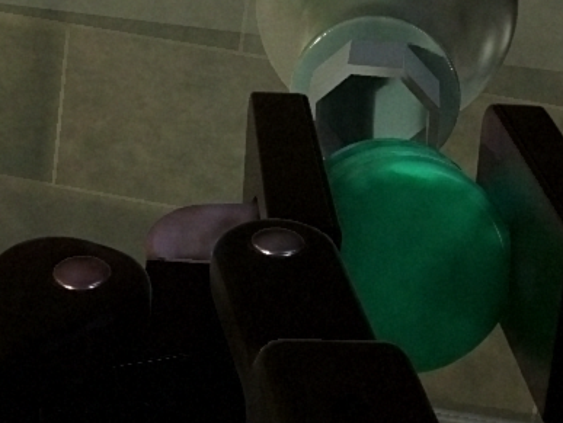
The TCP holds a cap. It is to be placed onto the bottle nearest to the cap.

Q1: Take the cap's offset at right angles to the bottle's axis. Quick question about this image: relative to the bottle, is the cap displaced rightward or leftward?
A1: It's displaced rightward.
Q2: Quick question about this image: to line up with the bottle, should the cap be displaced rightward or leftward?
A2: It should be displaced leftward.
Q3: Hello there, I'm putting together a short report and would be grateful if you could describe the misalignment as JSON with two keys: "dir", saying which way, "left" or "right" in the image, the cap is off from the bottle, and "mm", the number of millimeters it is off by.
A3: {"dir": "right", "mm": 3.1}
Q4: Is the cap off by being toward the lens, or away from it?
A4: Away from the lens, 4.9 mm.
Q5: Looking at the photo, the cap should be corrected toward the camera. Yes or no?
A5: Yes
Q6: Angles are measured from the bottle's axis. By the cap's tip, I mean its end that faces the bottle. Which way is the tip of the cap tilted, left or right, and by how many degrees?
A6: Left, 11.9 degrees
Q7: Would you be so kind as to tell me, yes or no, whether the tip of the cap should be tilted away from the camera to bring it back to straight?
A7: No
